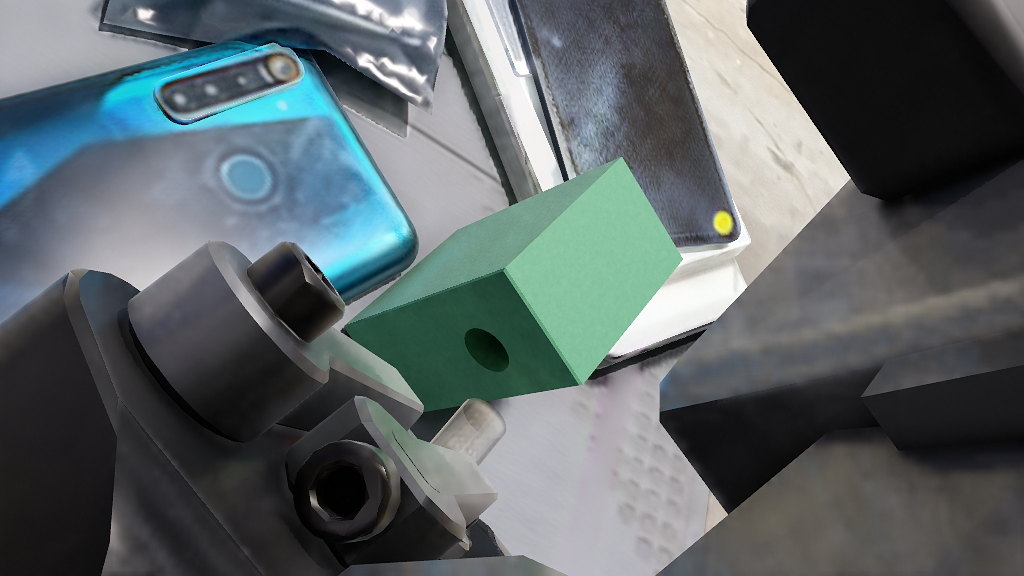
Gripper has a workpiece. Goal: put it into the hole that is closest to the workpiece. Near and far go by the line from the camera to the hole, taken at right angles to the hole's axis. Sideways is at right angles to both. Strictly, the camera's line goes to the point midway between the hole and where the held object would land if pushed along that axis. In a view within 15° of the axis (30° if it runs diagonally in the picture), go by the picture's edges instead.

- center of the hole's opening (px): [486, 350]
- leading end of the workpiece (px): [484, 418]
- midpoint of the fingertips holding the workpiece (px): [418, 488]
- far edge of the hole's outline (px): [476, 361]
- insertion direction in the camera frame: [0.55, -0.55, 0.62]
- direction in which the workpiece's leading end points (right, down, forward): [0.51, -0.53, 0.67]
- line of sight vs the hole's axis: 56 degrees
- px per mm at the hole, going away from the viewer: 2.6
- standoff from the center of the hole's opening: 13.4 mm
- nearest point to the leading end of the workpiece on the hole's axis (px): [450, 388]
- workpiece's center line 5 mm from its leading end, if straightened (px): [470, 434]
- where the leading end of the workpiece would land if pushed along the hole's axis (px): [519, 379]
